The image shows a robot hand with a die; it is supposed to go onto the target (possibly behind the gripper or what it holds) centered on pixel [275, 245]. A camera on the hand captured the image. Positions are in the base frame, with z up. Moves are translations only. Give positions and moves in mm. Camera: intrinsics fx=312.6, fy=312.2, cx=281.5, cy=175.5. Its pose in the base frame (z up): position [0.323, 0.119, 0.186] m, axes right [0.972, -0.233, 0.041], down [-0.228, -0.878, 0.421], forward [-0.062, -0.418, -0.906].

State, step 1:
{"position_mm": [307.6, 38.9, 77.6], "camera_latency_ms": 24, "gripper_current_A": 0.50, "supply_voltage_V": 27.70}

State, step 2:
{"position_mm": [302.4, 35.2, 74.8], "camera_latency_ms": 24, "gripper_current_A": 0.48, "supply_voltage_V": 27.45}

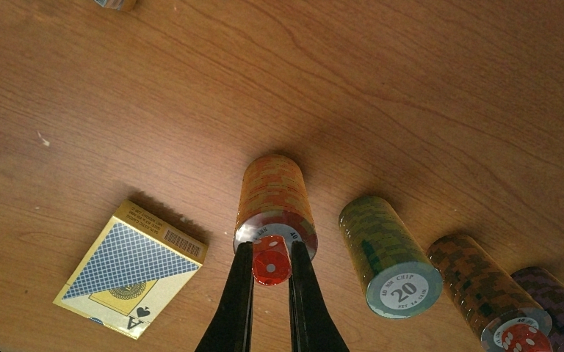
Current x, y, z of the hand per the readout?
[302.4, 35.2, 74.8]

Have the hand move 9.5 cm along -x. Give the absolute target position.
[207.4, 35.2, 74.8]

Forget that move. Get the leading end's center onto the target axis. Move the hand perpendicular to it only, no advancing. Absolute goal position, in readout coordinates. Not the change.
[304.9, 34.8, 74.8]
